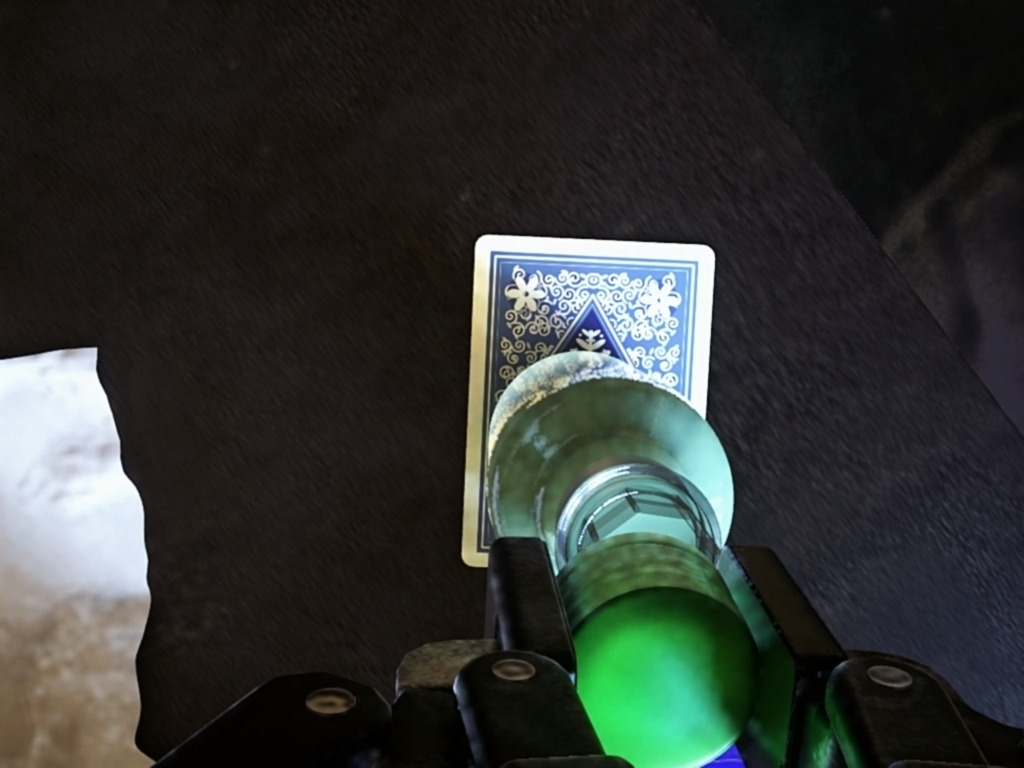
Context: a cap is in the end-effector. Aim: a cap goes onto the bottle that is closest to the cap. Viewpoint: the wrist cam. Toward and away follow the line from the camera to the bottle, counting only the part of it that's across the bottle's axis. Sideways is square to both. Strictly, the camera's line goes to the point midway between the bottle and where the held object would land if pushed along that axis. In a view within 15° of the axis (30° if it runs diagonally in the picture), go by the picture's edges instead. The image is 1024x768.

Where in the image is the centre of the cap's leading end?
x=636, y=621
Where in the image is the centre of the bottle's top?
x=653, y=573
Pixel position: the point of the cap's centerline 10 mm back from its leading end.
x=648, y=655
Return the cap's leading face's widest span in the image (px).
193 px
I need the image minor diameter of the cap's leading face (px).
176 px
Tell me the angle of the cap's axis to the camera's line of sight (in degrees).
26.5 degrees
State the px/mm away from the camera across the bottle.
7.1
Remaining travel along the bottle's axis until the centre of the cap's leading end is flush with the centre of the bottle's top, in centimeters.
Can't tell exactly when looking along the axis: roughly 0 to 1.7 cm. A side view would settle it.
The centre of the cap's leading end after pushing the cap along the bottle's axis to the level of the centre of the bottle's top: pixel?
x=629, y=605
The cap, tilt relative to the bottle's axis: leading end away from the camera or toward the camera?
Toward
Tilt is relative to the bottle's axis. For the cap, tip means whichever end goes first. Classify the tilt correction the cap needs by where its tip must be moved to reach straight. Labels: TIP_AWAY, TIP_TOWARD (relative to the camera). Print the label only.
TIP_AWAY
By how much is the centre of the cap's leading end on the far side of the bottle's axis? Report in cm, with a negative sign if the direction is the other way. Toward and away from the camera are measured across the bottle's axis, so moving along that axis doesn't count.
0.3
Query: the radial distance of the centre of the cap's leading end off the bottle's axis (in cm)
0.6 cm
